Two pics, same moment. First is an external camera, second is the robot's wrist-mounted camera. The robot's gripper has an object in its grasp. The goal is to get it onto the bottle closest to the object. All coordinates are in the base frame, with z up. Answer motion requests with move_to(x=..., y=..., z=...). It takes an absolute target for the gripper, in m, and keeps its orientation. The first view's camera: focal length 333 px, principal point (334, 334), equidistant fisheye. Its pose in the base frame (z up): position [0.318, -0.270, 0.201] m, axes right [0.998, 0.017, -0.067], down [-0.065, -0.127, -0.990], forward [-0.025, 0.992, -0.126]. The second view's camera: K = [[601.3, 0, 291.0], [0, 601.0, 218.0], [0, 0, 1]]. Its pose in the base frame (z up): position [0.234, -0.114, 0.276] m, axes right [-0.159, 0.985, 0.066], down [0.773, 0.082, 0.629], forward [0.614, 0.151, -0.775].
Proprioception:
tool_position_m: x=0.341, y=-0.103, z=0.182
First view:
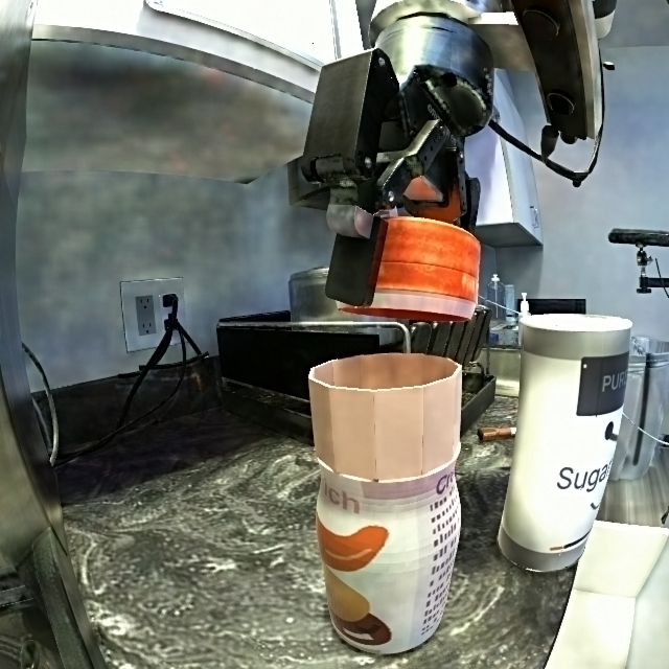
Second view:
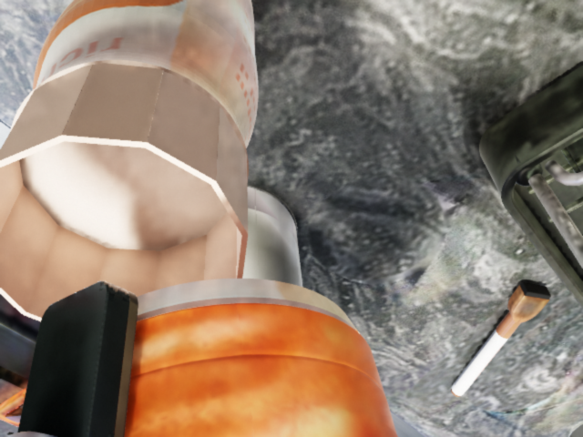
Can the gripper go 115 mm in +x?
move_to(x=0.456, y=-0.103, z=0.182)

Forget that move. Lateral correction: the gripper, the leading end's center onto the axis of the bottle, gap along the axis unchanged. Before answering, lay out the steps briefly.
Now at x=0.341, y=-0.103, z=0.182
Move by x=-0.014, y=-0.026, z=0.000
x: 0.341 - 0.014 = 0.327
y: -0.103 - 0.026 = -0.129
z: 0.182 + 0.000 = 0.182
Final answer: move_to(x=0.327, y=-0.129, z=0.182)
